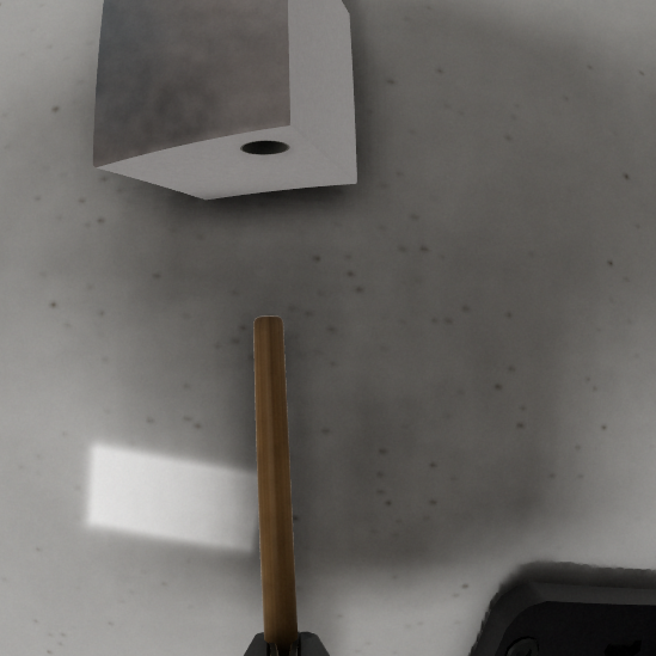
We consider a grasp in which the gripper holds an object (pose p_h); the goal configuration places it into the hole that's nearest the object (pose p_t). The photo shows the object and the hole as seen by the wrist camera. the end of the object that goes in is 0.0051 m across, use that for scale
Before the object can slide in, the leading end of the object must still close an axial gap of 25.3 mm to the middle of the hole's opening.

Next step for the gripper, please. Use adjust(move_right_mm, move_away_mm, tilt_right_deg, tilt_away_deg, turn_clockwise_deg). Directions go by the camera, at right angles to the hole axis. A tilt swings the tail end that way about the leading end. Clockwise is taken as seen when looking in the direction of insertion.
adjust(0.0, 2.1, 0, -2, 0)
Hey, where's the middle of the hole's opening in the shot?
(264, 147)
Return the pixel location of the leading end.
(268, 316)
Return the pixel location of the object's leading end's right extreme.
(283, 315)
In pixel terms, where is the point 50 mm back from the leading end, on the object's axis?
(279, 616)
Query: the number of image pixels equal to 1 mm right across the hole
6.9
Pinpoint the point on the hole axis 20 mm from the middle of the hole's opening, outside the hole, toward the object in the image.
(267, 279)
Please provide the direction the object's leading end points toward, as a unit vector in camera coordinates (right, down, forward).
[-0.02, -0.95, -0.30]
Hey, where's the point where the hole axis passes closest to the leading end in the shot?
(268, 315)
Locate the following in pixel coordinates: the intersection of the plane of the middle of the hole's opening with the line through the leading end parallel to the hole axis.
(264, 143)
